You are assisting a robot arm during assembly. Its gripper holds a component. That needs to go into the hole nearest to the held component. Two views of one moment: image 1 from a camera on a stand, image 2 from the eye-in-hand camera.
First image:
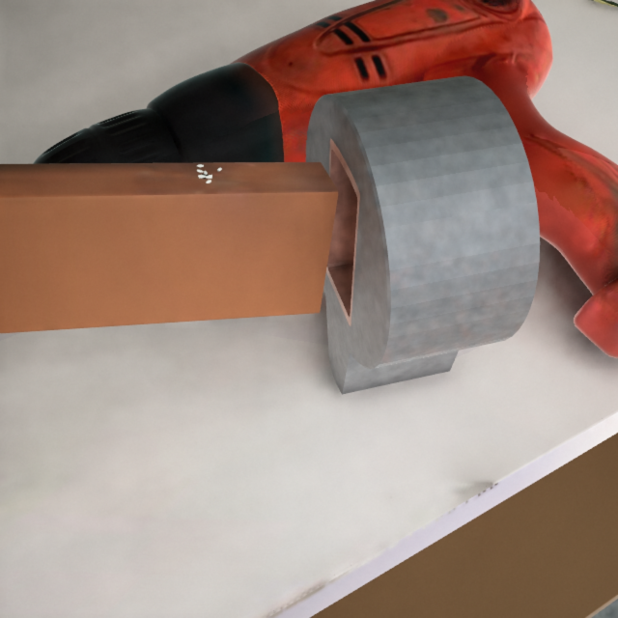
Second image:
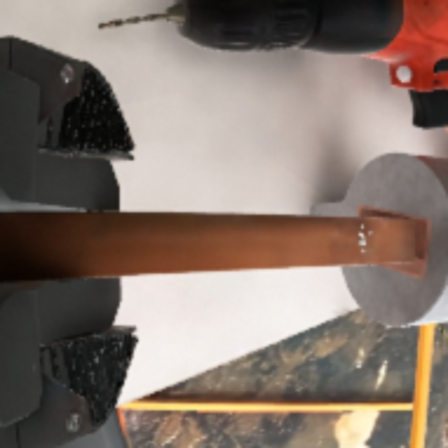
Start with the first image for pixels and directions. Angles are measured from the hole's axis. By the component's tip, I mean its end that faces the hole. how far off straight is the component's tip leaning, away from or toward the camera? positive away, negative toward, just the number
+4.6°
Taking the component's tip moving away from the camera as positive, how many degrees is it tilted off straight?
4.6°
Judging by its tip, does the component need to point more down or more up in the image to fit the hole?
up
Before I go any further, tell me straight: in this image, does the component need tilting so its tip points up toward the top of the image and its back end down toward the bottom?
Yes
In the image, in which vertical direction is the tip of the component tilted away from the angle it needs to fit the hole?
Down
